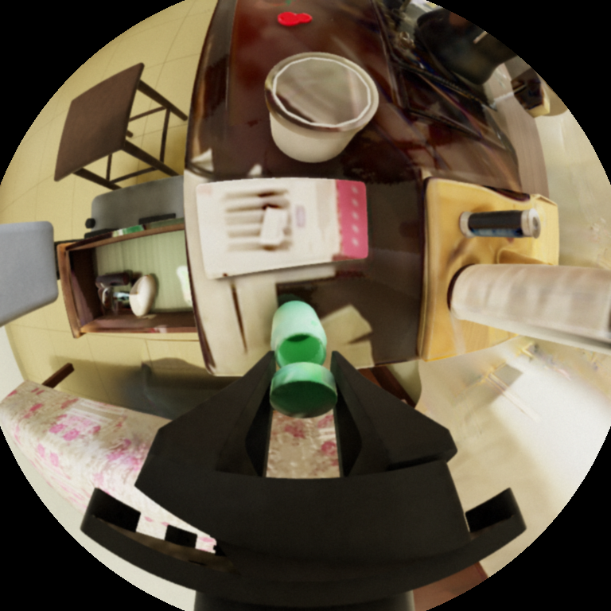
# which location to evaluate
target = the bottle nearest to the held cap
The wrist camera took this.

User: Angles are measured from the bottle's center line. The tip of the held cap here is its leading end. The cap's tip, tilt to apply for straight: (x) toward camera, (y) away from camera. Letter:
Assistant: y

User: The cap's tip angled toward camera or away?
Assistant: toward

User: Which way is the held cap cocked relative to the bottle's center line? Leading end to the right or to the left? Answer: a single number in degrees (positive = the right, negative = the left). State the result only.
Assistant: 7

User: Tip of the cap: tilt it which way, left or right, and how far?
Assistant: 7° to the left

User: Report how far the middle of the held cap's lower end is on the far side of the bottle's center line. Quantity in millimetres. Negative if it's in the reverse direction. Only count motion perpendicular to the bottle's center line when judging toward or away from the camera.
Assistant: 10.3

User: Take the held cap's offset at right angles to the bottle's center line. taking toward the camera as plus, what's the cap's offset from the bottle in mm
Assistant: -10.3 mm
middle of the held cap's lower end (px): (303, 383)
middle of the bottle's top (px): (301, 355)
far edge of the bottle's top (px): (304, 377)
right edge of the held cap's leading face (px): (334, 380)
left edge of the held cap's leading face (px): (272, 385)
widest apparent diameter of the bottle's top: 52 px
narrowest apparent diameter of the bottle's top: 44 px
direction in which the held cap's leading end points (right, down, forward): [-0.01, -0.51, 0.86]
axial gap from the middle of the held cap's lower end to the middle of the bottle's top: 8.3 mm
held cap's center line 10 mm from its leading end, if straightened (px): (305, 396)
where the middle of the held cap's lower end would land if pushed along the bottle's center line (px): (301, 373)
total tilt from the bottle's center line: 15 degrees
